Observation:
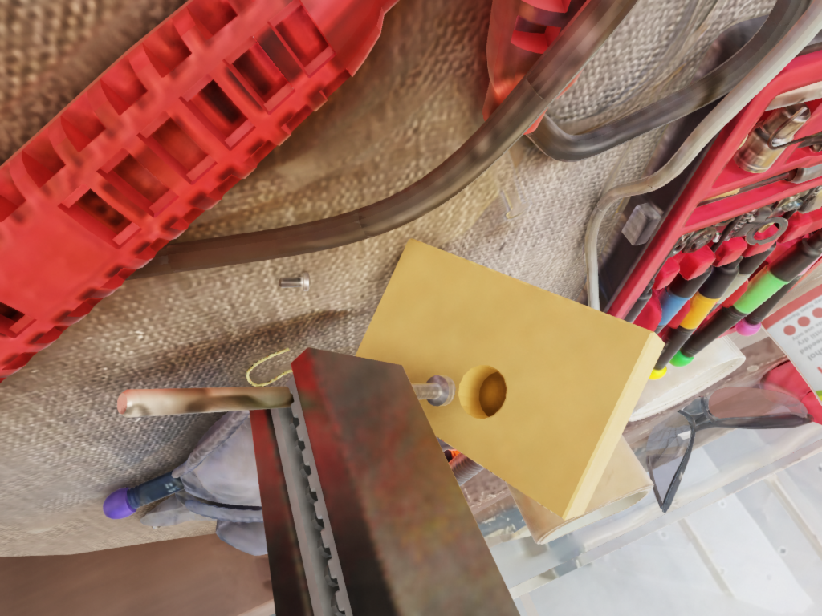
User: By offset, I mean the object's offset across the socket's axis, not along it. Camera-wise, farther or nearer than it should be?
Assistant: Farther
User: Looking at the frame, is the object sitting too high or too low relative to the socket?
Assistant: Too low
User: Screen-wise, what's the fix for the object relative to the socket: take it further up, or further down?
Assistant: Take it further up on the screen.
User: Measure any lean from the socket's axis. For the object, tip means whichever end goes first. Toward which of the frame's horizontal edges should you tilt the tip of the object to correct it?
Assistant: Toward the bottom edge
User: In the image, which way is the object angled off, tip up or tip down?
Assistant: Tip up
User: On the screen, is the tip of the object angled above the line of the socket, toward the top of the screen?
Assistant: Yes
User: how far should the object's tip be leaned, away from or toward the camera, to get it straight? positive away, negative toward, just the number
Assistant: +4°
